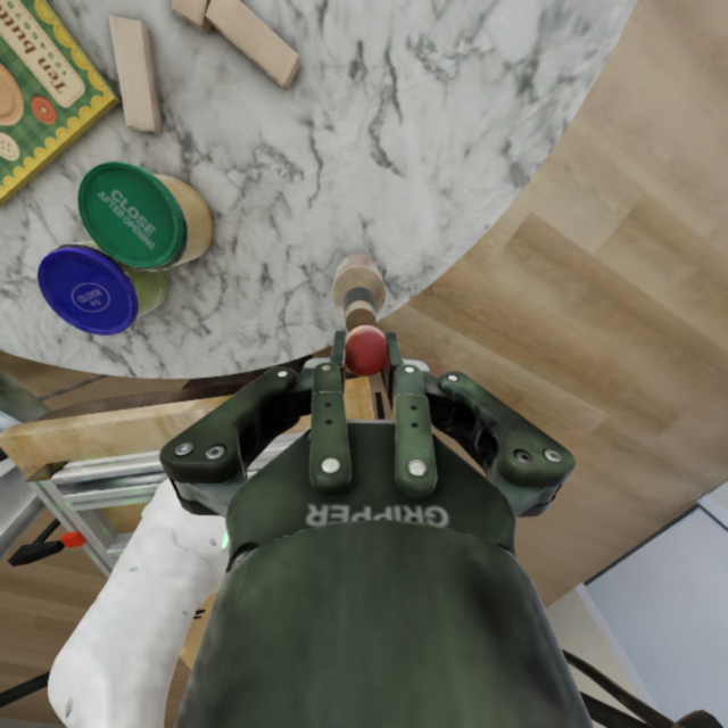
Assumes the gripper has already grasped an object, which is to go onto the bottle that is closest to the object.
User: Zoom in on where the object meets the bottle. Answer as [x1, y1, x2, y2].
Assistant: [300, 270, 420, 390]
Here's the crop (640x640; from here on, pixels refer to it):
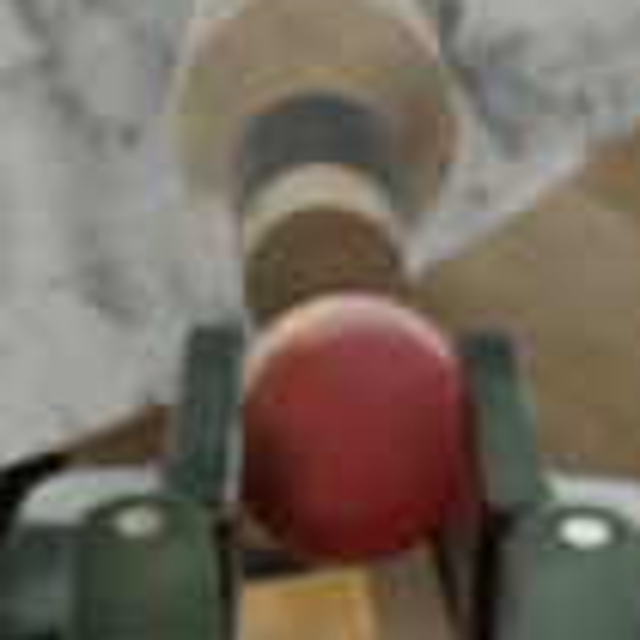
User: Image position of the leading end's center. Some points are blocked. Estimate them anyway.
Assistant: [349, 406]
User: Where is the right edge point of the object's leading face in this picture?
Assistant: [463, 397]
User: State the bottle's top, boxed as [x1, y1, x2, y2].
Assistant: [242, 206, 407, 361]
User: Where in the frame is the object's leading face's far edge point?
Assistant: [358, 514]
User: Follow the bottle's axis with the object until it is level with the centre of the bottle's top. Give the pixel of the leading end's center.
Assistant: [339, 301]
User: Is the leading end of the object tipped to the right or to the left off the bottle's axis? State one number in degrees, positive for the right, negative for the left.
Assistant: -1
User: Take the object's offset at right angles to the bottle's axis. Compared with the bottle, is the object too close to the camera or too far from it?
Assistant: Too far
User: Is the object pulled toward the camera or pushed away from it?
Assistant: pushed
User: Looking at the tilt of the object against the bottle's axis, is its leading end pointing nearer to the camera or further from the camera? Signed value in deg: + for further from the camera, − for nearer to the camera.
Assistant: 9
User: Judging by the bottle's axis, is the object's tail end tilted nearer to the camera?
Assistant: yes
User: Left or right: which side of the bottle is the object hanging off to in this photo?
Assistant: right
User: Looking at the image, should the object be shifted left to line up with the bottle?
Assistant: Yes
